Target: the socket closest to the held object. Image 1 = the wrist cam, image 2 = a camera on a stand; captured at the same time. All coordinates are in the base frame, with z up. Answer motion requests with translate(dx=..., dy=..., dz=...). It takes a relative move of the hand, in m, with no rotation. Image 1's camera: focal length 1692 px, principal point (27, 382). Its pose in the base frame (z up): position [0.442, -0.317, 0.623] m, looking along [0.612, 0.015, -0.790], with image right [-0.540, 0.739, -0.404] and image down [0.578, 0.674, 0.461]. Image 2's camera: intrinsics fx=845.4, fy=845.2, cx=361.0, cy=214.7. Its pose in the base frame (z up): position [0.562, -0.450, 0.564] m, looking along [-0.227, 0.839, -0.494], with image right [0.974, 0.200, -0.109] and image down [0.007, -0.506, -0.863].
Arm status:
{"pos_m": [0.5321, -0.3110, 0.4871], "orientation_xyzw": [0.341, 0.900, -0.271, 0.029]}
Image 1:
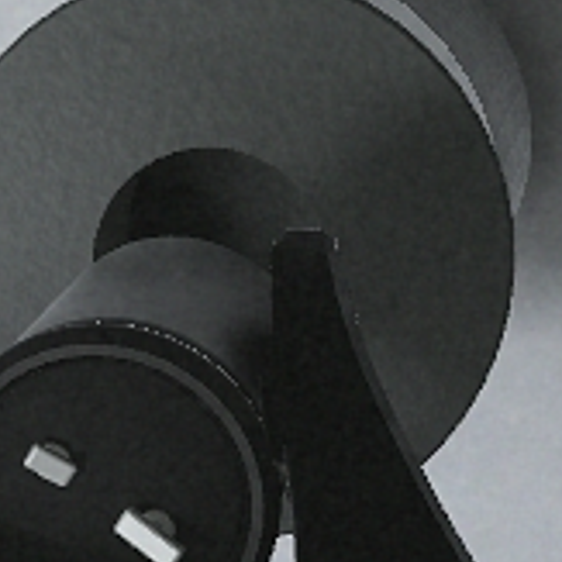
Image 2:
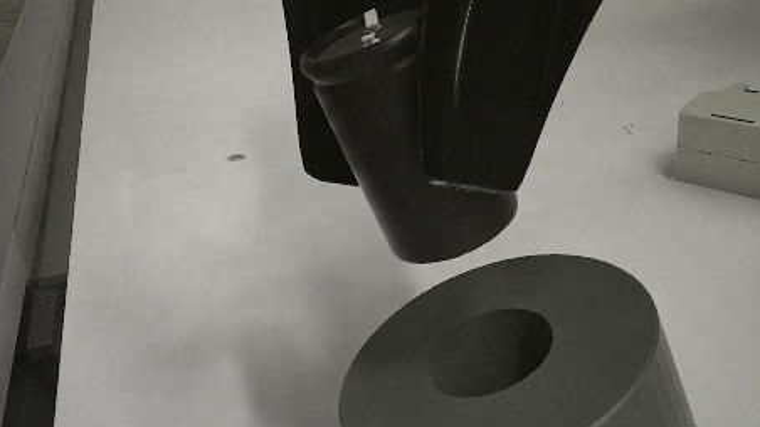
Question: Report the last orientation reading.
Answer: [0.341, 0.900, -0.271, 0.029]

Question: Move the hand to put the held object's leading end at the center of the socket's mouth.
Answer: translate(dx=0.0061, dy=-0.0033, dz=-0.0292)
